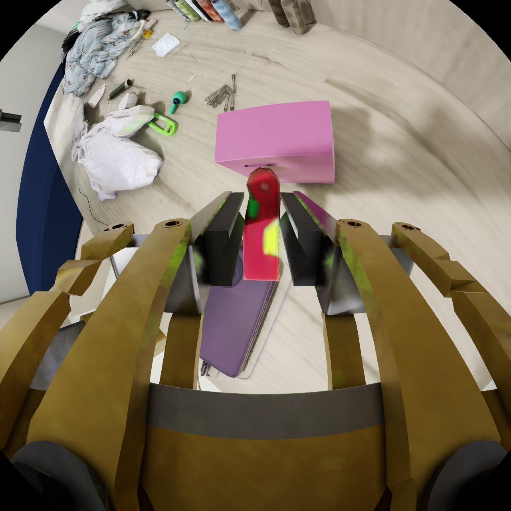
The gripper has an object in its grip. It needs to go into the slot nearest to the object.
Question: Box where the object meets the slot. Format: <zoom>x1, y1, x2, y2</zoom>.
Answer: <zoom>170, 140, 340, 310</zoom>
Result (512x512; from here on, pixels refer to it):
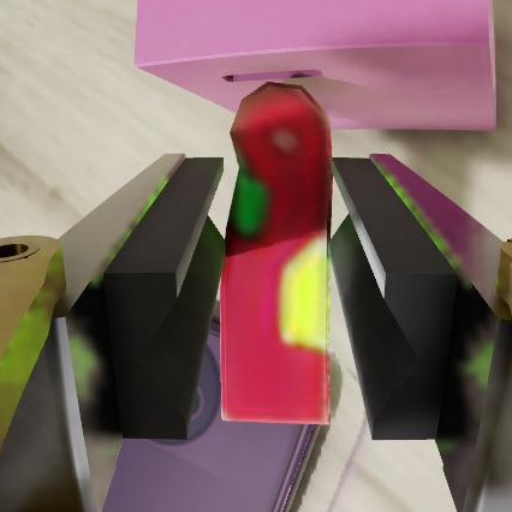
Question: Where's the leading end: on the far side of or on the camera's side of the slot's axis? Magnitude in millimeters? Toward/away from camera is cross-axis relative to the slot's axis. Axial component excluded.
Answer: 4 mm to the camera's side
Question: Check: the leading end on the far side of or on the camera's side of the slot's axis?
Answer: Camera's side
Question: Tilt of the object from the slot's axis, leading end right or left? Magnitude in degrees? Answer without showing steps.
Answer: 1° left
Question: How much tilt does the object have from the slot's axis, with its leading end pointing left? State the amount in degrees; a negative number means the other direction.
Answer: +1
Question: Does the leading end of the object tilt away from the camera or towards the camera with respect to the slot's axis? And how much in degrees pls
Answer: 7° towards
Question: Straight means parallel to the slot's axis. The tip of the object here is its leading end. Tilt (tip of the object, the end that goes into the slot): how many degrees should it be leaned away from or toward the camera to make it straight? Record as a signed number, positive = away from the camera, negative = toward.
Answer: 7°
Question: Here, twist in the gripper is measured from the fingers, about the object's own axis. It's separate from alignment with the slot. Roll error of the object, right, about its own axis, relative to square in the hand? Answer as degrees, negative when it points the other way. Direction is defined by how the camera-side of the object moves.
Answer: -1
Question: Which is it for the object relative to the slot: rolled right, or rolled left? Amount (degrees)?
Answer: 18° right
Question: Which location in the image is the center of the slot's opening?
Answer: (272, 75)
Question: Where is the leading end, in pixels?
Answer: (281, 82)
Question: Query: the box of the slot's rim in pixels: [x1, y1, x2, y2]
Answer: [223, 69, 322, 81]
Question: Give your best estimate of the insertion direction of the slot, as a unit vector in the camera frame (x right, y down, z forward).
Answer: [0.02, -0.99, -0.15]
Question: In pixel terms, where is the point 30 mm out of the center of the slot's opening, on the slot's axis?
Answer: (268, 218)
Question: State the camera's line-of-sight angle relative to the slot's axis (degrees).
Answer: 75
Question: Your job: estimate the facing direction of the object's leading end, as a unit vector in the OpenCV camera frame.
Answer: [0.00, -0.96, -0.27]
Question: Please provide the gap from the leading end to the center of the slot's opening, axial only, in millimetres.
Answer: 3
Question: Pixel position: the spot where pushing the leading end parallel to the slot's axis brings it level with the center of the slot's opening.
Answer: (281, 70)
